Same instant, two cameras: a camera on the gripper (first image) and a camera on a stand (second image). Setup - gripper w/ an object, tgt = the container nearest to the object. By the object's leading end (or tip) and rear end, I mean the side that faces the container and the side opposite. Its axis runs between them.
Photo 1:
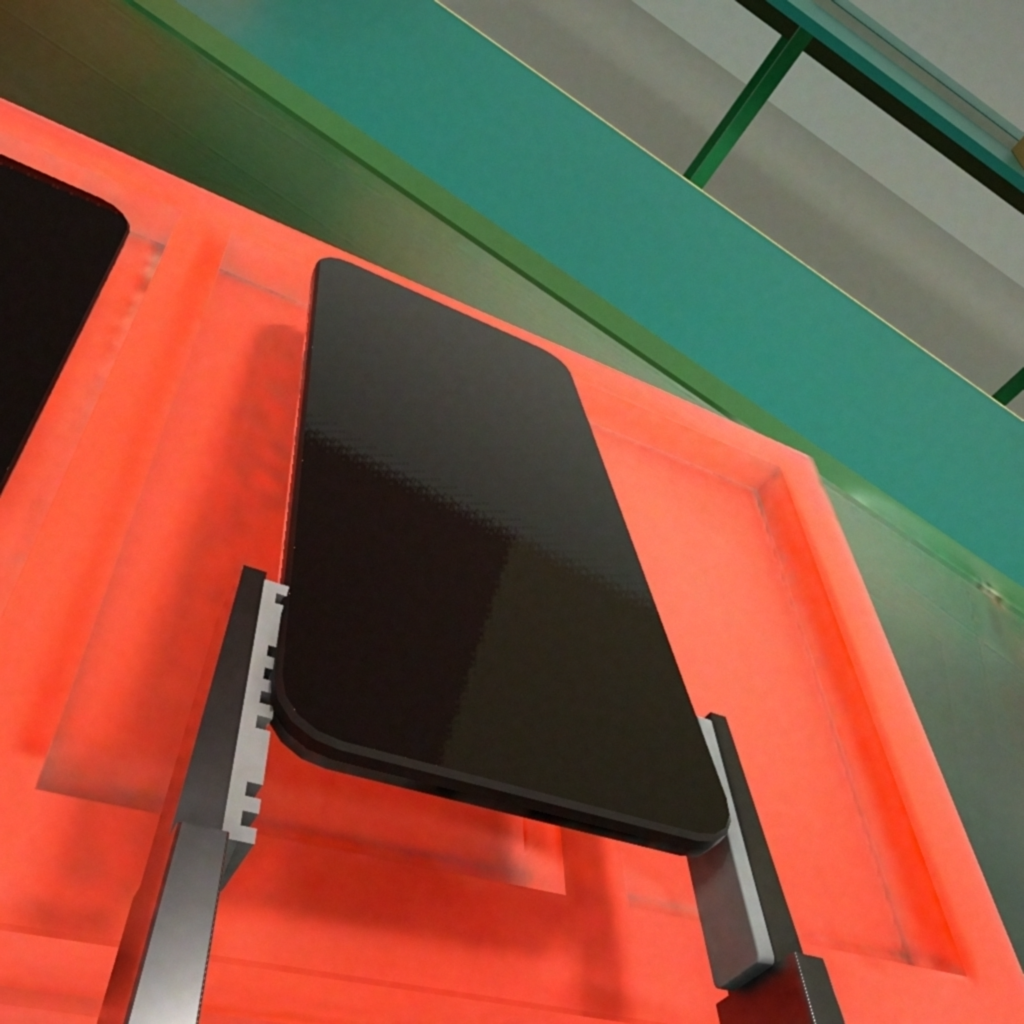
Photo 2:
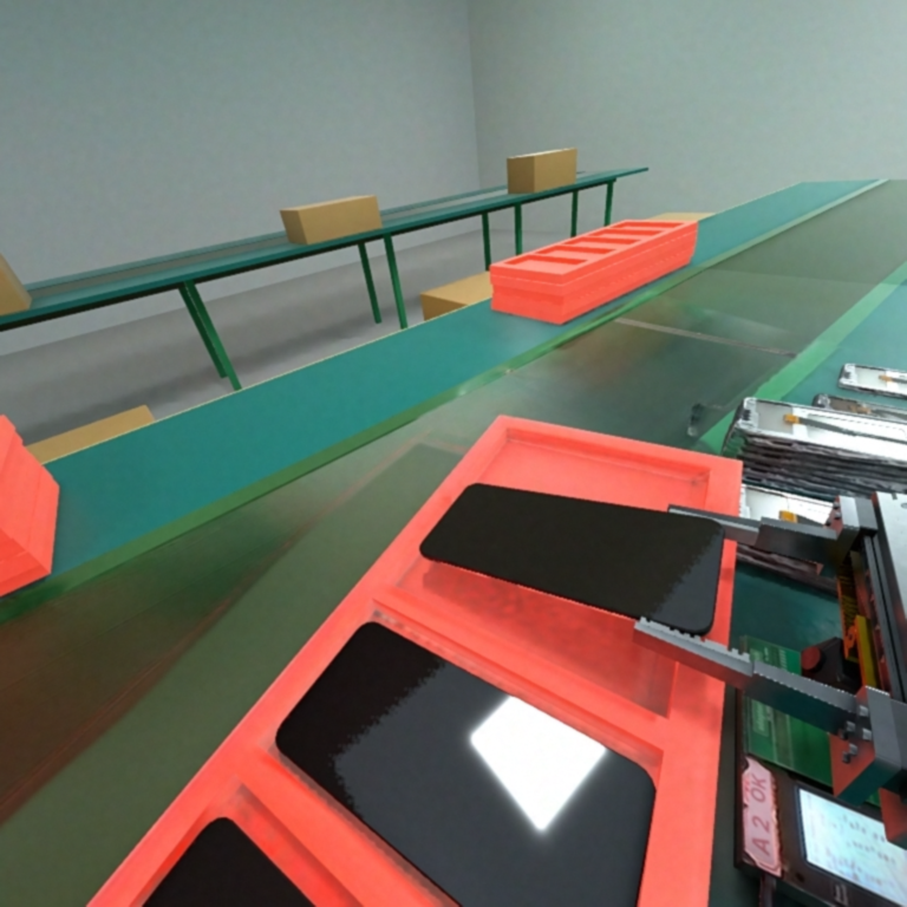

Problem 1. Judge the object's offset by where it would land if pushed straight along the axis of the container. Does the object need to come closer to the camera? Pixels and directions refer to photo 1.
No.
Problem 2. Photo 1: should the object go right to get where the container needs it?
no
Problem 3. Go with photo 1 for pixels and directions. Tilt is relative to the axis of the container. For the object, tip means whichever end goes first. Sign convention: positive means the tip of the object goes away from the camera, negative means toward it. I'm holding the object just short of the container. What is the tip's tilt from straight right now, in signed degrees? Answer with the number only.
-8.3
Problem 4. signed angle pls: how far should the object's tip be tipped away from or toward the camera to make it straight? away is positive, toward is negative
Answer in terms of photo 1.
+8.3°
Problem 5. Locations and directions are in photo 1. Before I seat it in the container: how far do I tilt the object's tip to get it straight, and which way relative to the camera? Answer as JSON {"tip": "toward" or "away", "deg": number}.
{"tip": "away", "deg": 8.3}
